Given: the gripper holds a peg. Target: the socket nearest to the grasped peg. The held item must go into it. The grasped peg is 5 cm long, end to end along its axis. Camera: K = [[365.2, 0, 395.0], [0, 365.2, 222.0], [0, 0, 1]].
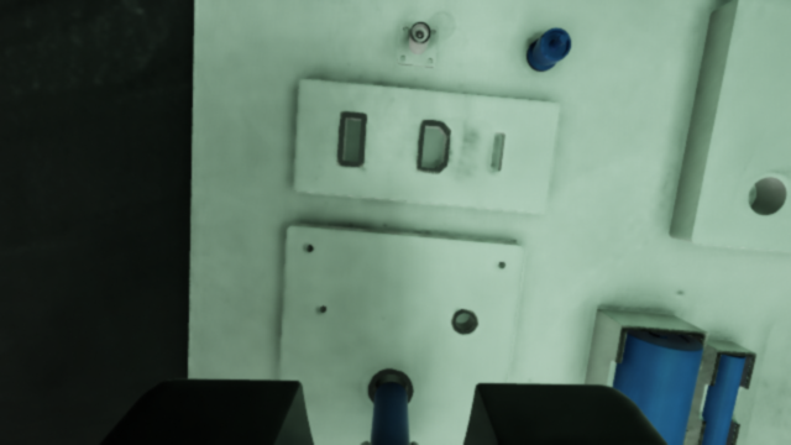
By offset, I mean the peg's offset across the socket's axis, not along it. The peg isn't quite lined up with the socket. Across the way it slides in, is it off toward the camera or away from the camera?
away
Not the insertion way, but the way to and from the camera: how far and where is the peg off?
2.0 mm too far from the camera
